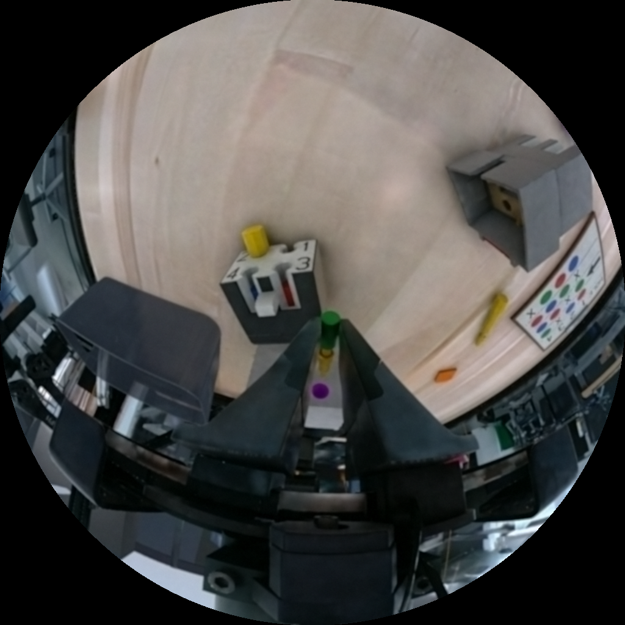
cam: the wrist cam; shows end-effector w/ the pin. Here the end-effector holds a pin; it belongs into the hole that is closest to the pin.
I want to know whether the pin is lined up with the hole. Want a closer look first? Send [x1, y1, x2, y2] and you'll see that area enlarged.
[260, 320, 360, 420]
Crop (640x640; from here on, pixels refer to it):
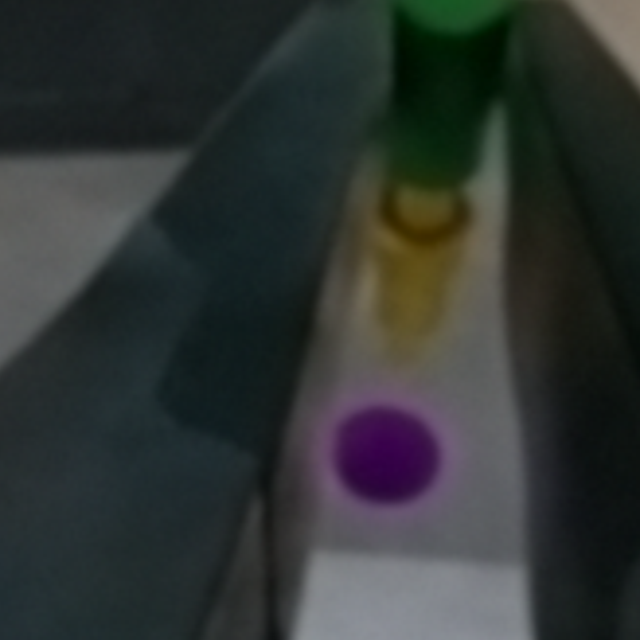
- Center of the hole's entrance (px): (385, 454)
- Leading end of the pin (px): (402, 365)
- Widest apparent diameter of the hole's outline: 103 px
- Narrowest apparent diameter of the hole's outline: 90 px
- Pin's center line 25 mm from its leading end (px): (420, 228)
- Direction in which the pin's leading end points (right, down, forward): [-0.03, 0.73, 0.68]
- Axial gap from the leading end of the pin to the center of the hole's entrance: 25.8 mm
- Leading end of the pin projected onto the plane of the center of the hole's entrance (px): (374, 467)

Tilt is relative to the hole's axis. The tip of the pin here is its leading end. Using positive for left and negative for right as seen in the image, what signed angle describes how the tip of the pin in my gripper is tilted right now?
-3.6°

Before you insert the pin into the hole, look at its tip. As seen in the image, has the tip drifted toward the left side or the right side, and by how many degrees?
The right side, 3.6 degrees

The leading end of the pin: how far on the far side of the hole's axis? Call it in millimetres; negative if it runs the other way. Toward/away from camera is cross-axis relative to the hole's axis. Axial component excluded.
-2.0

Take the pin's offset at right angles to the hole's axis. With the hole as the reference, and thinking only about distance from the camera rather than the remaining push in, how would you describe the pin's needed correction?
Further from the camera
